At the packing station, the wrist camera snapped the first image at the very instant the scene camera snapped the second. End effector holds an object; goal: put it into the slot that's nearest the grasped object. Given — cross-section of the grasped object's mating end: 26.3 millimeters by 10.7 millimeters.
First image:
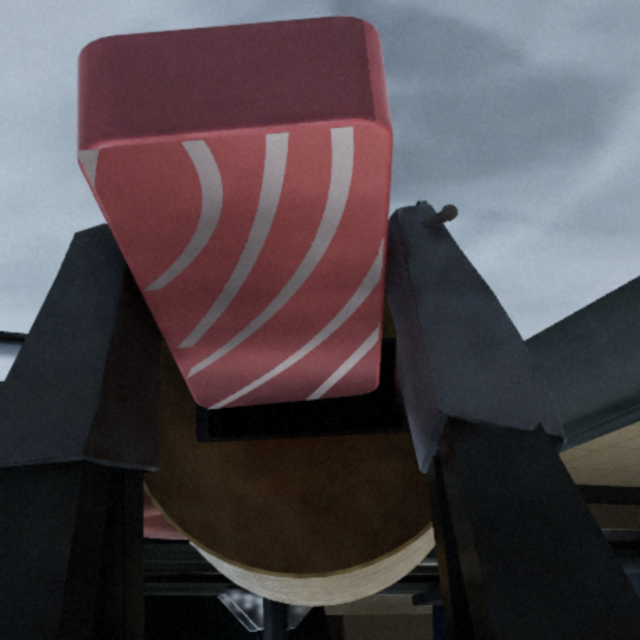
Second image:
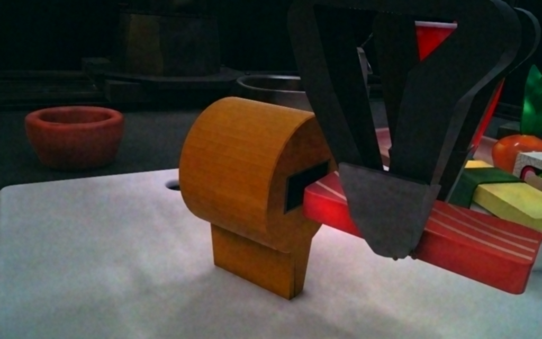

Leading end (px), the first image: [286, 368]
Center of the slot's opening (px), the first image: [304, 389]
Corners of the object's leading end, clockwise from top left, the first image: [200, 342], [366, 327], [373, 395], [204, 411]
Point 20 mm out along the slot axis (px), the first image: [296, 346]
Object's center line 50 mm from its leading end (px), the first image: [255, 214]
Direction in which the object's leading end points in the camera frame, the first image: [0.02, 0.37, 0.93]
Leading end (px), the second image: [317, 191]
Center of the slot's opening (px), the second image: [308, 185]
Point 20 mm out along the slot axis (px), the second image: [355, 199]
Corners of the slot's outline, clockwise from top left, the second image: [289, 178], [328, 161], [325, 191], [286, 211]
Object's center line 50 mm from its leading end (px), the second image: [449, 234]
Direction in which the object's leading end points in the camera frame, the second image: [-0.81, -0.26, 0.53]
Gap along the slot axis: 3.0 mm
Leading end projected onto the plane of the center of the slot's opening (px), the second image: [311, 189]
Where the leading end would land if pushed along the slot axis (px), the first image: [287, 374]
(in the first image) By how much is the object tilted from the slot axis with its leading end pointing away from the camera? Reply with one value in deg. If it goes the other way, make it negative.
-1
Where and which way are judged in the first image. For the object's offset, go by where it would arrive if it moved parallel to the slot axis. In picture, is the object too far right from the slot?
No
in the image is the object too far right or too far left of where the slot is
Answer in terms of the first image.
too far left
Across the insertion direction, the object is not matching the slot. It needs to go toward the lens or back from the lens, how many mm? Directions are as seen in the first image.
Toward the lens, 2.8 mm.
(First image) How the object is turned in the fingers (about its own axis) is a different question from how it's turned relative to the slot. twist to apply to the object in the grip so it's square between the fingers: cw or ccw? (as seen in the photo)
cw
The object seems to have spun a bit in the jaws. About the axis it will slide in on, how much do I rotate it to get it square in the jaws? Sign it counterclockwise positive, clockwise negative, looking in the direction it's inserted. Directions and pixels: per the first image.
-2°
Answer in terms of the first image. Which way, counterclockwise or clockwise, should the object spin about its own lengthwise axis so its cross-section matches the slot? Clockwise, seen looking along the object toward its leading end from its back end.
Clockwise
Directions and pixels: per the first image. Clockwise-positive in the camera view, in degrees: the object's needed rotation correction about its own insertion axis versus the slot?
3°
